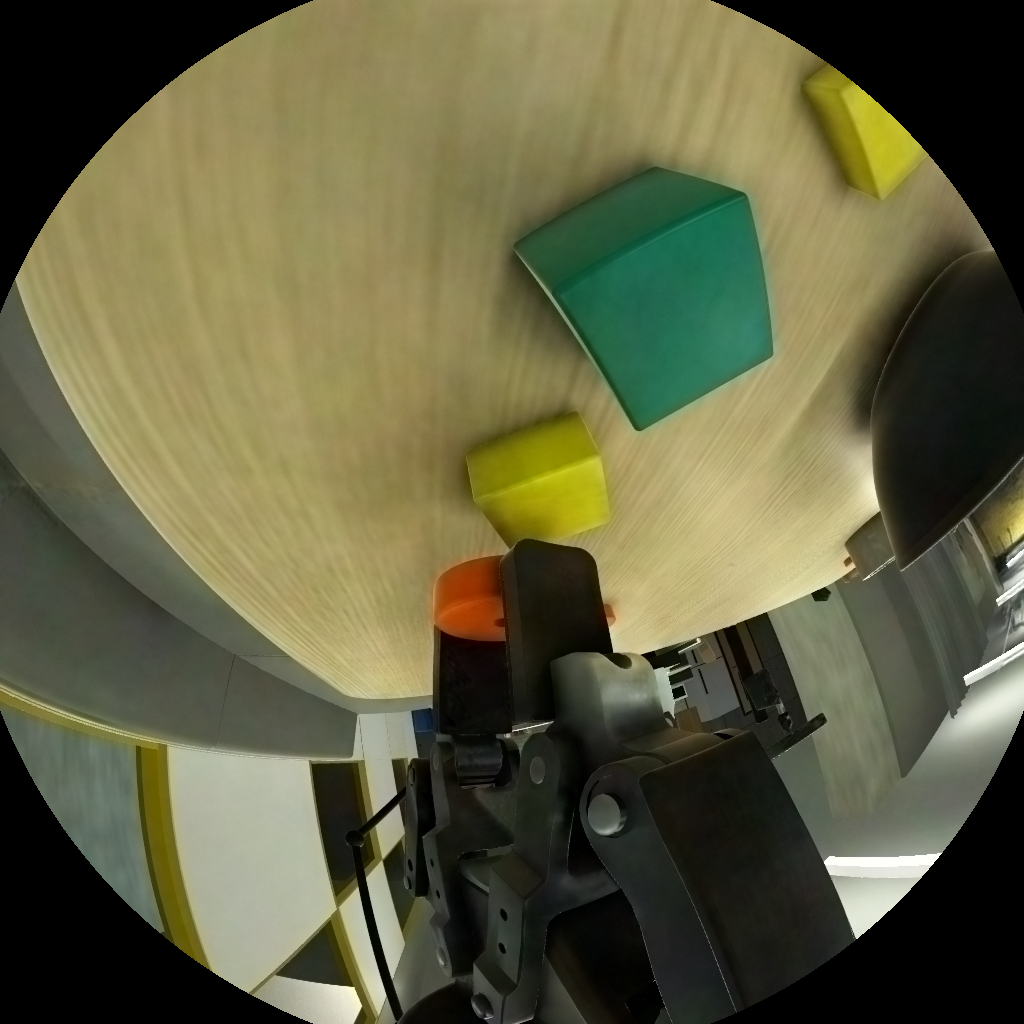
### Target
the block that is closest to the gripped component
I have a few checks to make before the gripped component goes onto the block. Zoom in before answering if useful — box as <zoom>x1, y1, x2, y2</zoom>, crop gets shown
<zoom>300, 400, 700, 800</zoom>
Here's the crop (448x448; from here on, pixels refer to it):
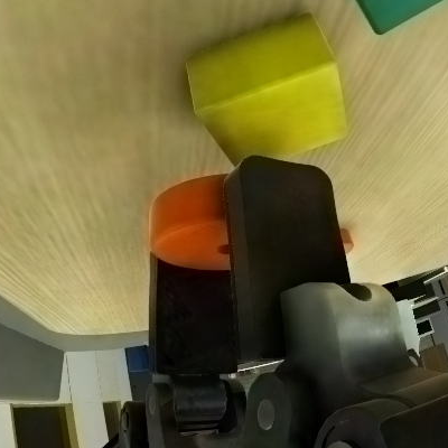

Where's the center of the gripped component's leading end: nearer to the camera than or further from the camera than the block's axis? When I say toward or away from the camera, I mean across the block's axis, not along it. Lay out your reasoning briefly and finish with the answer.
Leading end at (228, 208), block at (281, 127)
Gap along the axis ≈ 11.6 mm
Pushed straight on, it lands at (219, 166)
Its miss has a component of 22.2 px further from the camera
Scale that way ≈ 2.14 px/mm
Offset = 22.2 / 2.14 = 10.4 mm
Answer: Further

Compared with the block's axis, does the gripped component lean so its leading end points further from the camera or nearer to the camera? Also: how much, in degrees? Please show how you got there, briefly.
Leading end at (228, 208)
10 mm back along its center line: (231, 248)
If it were straight, that would be at (237, 247)
The difference has a component of 0.4 px nearer to the camera
At about 1.4 px/mm, that's 0.4 / 1.4 = 0.3 mm
Its tail end leans asin(0.3 / 10) = 2° that way, so its leading end points further from the camera
Answer: 2° further

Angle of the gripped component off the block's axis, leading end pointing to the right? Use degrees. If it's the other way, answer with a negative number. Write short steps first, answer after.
Leading end at (228, 208)
10 mm back along its center line: (231, 248)
If it were straight, that would be at (237, 247)
The difference has a component of 5.8 px to the left
At about 4.4 px/mm, that's 5.8 / 4.4 = 1.3 mm
Its tail end leans asin(1.3 / 10) = 7° that way, so its leading end points to the right
Answer: +7
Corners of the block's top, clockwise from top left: (193, 114), (337, 61), (349, 137), (238, 175)
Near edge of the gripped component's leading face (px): (212, 172)
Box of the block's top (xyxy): [193, 61, 349, 175]
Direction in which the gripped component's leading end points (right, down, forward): [-0.07, -0.82, 0.57]
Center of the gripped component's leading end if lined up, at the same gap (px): (295, 170)
